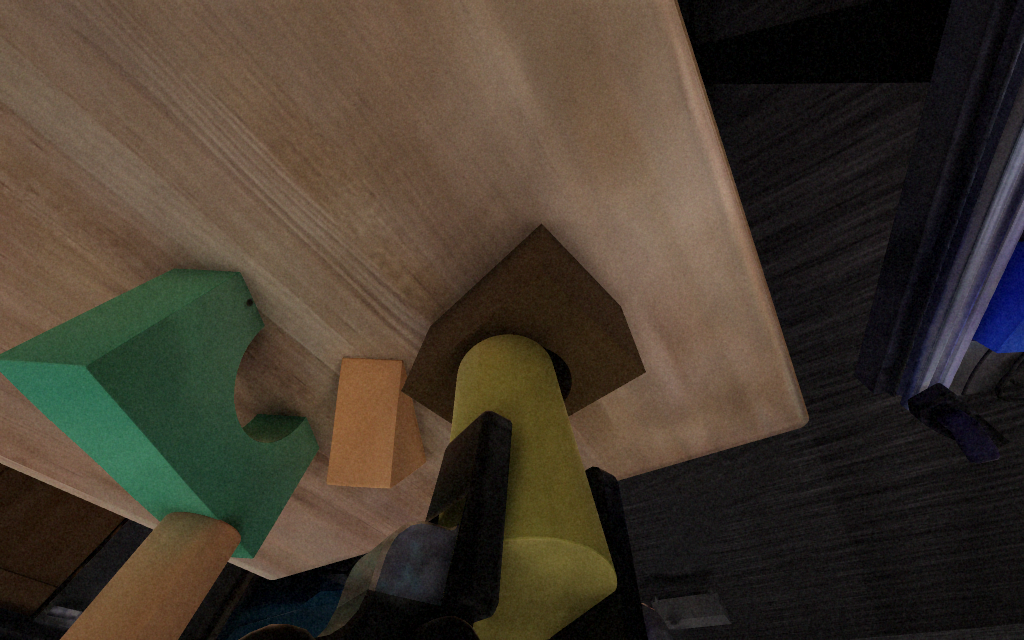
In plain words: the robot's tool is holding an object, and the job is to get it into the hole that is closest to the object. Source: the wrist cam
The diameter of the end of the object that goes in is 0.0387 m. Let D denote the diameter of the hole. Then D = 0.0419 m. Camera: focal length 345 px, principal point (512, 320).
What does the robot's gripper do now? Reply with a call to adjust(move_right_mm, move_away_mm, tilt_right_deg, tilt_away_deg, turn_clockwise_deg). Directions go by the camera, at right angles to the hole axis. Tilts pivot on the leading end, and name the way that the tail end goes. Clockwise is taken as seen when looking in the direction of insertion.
adjust(7.0, 8.0, -7, 9, 0)
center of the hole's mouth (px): (522, 383)
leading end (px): (505, 376)
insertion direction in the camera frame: [0.06, -0.56, 0.83]
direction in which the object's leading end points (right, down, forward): [-0.06, -0.43, 0.90]
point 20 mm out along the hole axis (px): (520, 421)
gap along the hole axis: 5.3 mm
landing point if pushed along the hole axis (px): (506, 367)
